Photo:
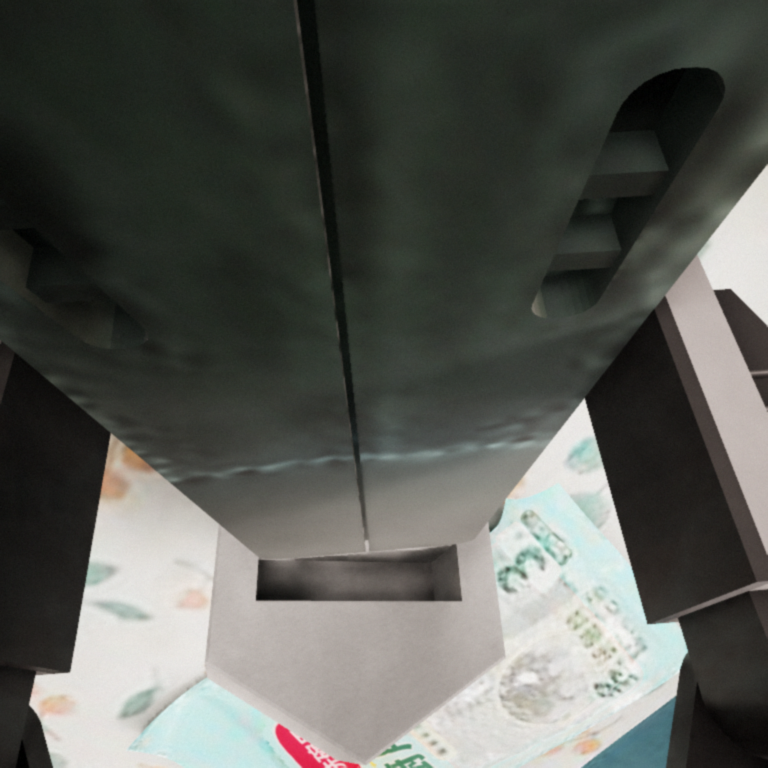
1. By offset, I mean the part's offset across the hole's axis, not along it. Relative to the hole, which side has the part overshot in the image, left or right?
Left
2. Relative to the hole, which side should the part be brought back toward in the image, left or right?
Right
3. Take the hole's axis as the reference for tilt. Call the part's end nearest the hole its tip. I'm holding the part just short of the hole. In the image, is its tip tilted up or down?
Up
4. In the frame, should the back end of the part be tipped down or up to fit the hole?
up
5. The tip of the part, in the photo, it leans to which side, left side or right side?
right
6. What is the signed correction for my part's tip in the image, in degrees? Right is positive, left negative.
-13°
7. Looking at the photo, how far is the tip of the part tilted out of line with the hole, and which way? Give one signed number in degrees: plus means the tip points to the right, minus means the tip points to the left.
13°
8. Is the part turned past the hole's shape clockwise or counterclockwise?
counterclockwise
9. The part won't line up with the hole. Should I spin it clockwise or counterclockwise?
Spin it 3° clockwise.
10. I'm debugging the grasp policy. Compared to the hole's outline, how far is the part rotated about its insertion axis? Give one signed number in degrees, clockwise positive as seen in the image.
-3°
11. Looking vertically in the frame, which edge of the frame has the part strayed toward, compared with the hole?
The top edge
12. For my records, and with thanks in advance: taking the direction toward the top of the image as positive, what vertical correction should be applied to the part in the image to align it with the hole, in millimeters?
-9 mm
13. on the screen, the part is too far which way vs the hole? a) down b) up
b
